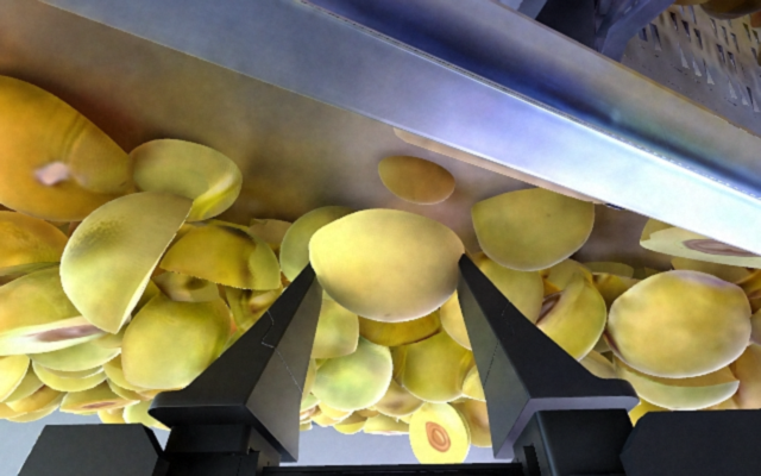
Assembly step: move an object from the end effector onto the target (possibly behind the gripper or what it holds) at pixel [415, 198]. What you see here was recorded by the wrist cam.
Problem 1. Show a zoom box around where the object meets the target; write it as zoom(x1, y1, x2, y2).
zoom(250, 100, 510, 360)
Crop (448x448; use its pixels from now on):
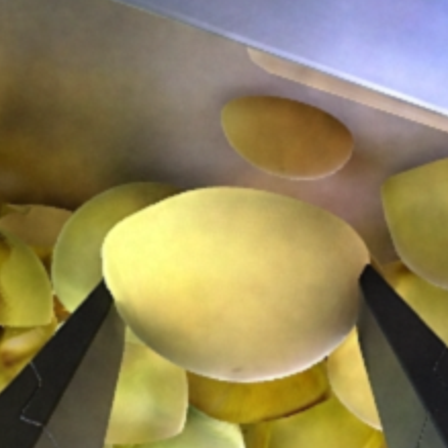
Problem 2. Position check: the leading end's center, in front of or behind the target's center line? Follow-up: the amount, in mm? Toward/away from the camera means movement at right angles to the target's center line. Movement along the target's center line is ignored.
in front, 2.9 mm
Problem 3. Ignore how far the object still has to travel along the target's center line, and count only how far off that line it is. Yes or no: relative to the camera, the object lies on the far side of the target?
No
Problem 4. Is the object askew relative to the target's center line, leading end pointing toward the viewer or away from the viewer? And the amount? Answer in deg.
away, 13°
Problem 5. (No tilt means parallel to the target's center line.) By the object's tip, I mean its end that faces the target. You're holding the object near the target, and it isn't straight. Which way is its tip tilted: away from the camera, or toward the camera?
away
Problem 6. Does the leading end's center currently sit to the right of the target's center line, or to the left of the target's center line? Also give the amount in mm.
left, 10.3 mm
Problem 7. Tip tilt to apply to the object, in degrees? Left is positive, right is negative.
-8°
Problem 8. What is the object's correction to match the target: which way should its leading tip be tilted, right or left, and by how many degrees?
Right, 8 degrees
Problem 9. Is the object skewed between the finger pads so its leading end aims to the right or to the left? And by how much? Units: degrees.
left, 2°
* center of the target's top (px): (284, 170)
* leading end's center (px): (238, 265)
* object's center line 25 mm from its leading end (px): (243, 354)
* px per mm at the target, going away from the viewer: 1.7
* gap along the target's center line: 30.2 mm
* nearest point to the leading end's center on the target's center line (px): (277, 272)
